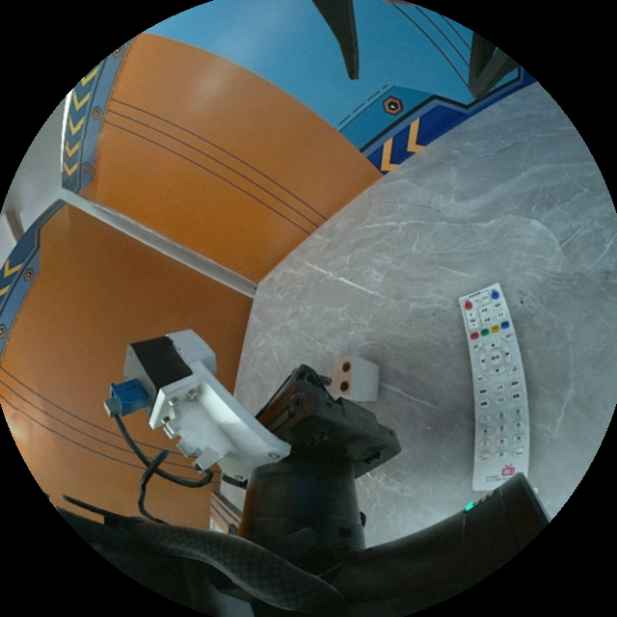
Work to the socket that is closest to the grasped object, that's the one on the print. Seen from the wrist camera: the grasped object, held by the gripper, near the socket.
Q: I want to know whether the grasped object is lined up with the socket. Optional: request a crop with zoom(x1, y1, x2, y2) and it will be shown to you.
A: zoom(290, 340, 390, 440)
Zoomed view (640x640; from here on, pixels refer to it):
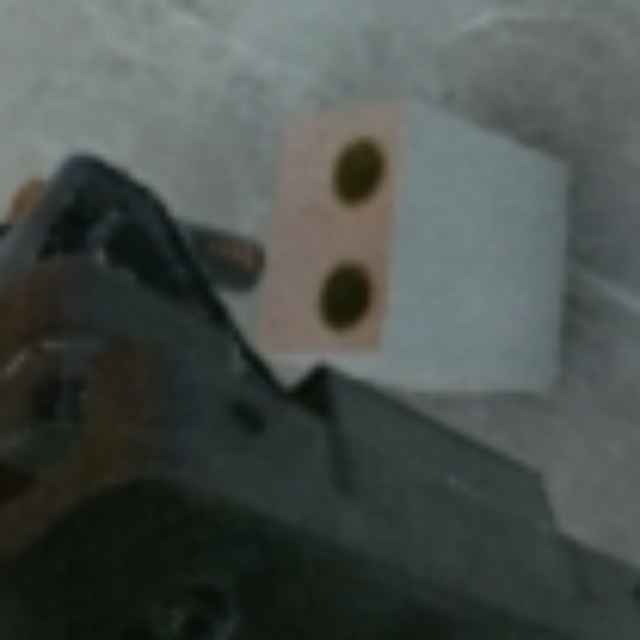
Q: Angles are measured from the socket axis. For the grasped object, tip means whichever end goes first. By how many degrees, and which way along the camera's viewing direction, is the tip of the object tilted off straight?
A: 4° away from the camera
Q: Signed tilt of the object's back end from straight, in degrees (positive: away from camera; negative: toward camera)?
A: -4°
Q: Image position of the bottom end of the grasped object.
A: [243, 266]
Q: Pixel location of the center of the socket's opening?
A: [345, 296]
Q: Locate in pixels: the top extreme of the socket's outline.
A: [354, 265]
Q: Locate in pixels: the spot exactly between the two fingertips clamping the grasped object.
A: [86, 217]
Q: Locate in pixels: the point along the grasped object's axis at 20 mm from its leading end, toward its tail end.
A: [151, 244]
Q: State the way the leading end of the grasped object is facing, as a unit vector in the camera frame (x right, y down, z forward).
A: [0.73, 0.37, 0.57]
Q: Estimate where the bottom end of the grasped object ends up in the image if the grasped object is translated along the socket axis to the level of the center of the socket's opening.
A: [345, 294]
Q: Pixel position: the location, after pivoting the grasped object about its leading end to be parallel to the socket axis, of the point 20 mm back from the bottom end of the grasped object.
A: [147, 237]
